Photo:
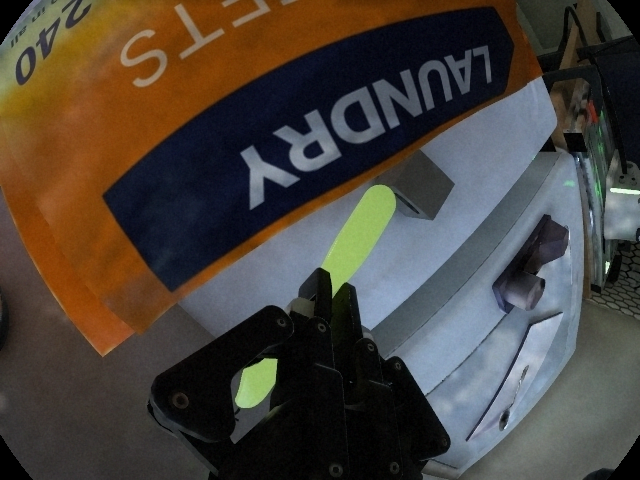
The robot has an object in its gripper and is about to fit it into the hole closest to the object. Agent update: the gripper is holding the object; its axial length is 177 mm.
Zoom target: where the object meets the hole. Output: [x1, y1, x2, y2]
[240, 120, 450, 330]
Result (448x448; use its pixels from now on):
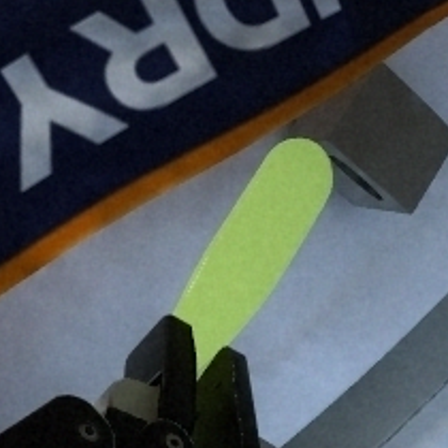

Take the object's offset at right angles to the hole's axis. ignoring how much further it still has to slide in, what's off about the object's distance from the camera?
it's too close

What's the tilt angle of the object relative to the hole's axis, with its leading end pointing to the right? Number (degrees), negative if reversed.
-2

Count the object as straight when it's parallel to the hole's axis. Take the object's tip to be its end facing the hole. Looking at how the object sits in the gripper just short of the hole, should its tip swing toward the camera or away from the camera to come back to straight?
Its tip should swing 3° toward the camera.

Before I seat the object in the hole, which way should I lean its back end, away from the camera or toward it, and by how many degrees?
Away from the camera, by 3 degrees.
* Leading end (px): (318, 145)
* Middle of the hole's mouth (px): (356, 178)
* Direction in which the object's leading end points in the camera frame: [0.56, -0.83, 0.02]
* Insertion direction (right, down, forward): [0.58, -0.82, -0.04]
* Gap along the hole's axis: 2.4 mm
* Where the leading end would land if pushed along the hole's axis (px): (322, 138)
